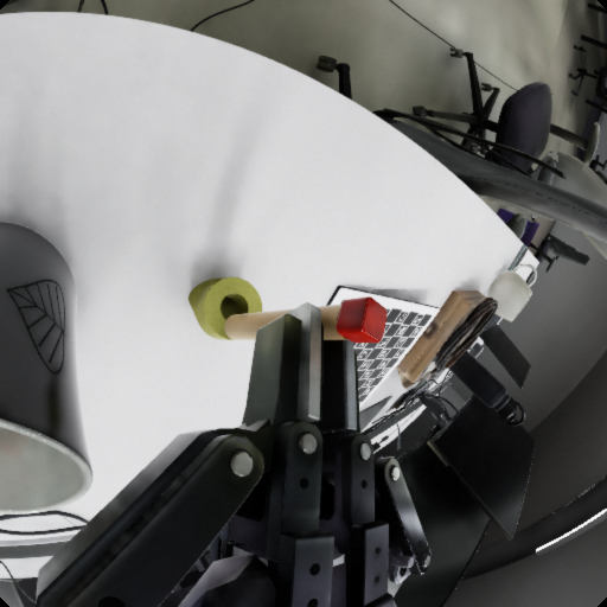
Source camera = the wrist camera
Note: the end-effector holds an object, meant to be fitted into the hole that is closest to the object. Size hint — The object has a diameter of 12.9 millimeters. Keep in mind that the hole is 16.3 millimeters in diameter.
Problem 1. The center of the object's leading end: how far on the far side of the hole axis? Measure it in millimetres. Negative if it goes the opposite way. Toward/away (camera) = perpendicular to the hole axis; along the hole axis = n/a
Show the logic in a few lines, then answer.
Leading end at (236,327), hole at (234,308)
Gap along the axis ≈ 8.4 mm
Pushed straight in, it lands at (230,327)
Its miss has a component of 7.7 px towards the camera
Scale that way ≈ 1.73 px/mm
Offset = 7.7 / 1.73 = 4.5 mm
=> -4.5
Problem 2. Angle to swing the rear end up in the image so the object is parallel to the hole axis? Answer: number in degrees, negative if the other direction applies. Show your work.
Leading end at (236,327)
50 mm back along its center line: (298,324)
If it were straight, that would be at (288,322)
The difference has a component of 3.6 px down in the image
At about 2.77 px/mm, that's 3.6 / 2.77 = 1.3 mm
Its rear end leans asin(1.3 / 50) = 1° that way, so its leading end points up in the image
=> 1
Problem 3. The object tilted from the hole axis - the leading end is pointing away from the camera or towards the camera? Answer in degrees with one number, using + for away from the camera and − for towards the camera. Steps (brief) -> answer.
If it were straight, the object would be seen about 22° from end-on
It's seen about 27° from end-on
Its rear end leans 27 - 22 = 5° away from the camera, so its leading end points towards the camera
=> -5
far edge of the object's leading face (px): (246,325)
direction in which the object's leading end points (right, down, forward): [-0.65, 0.09, 0.76]
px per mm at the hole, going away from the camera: 1.7
